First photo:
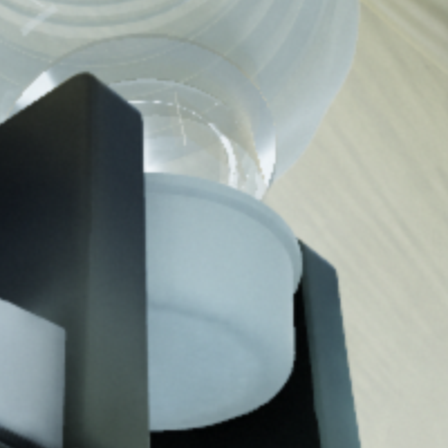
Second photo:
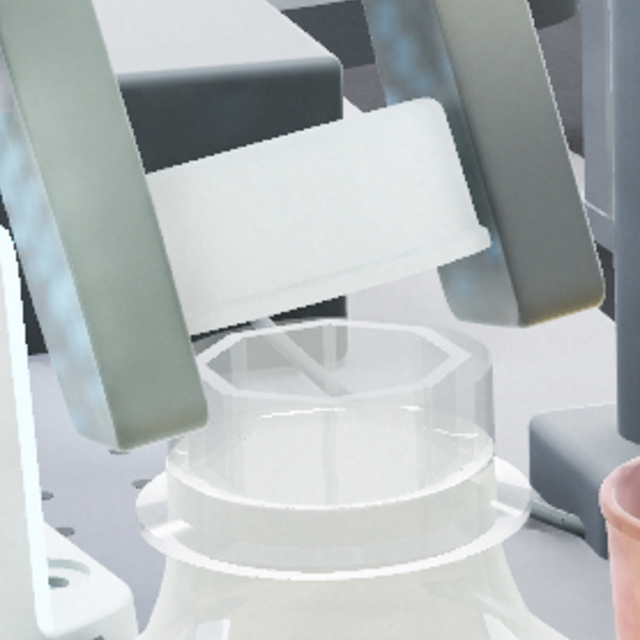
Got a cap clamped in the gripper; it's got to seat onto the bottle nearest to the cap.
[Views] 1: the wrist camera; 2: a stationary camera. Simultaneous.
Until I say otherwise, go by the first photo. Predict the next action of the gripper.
Swing the cap's rear end 8° right and 17° toward the camera, pivoting on its leading end. Then push it straight on.
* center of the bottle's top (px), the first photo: (145, 224)
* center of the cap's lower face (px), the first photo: (150, 262)
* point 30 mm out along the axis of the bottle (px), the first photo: (176, 442)
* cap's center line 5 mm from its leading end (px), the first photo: (149, 306)
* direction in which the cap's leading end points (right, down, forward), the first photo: [0.08, -0.82, 0.56]
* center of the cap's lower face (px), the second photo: (315, 293)
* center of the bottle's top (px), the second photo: (328, 360)
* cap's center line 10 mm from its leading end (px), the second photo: (279, 167)
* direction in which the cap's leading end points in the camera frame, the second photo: [0.27, 0.96, 0.03]
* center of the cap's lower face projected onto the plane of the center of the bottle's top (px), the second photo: (318, 359)
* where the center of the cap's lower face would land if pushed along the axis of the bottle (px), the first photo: (145, 231)

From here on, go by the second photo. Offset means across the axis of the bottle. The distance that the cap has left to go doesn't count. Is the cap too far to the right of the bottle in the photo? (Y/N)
N

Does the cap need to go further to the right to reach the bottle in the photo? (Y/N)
Y

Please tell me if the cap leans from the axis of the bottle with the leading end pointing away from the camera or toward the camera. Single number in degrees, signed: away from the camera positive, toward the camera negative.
-13

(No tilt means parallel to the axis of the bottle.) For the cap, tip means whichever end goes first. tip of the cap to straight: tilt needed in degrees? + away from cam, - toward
+13°
